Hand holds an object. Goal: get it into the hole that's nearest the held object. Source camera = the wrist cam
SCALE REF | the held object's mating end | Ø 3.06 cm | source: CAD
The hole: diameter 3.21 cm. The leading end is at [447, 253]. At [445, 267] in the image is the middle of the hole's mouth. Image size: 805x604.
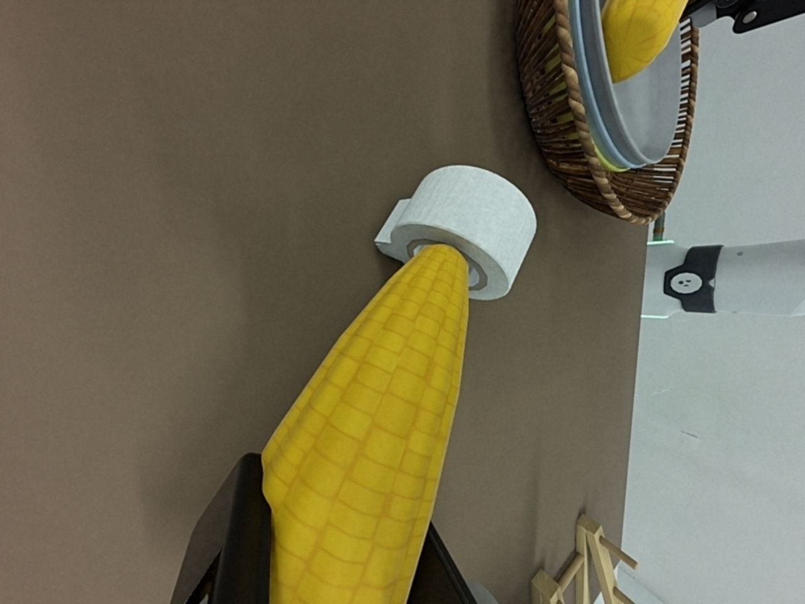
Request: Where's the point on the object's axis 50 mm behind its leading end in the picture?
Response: [391, 380]
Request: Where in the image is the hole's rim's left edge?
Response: [413, 251]
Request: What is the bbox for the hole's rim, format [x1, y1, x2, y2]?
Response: [413, 244, 478, 286]
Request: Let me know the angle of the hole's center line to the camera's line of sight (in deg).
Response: 66°
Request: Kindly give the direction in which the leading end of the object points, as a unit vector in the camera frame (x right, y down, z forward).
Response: [0.41, -0.86, 0.31]
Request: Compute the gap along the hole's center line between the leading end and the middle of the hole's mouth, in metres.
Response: 0.0026 m
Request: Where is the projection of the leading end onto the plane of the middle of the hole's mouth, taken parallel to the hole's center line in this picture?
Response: [450, 247]
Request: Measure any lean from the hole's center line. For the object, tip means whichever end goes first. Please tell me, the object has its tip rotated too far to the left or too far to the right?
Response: Too far to the left.
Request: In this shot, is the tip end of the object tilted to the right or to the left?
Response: It's tilted to the left.
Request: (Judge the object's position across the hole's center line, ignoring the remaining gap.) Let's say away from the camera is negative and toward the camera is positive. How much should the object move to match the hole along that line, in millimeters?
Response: -17.8 mm
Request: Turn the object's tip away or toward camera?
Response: toward
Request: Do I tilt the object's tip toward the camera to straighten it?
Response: Yes.
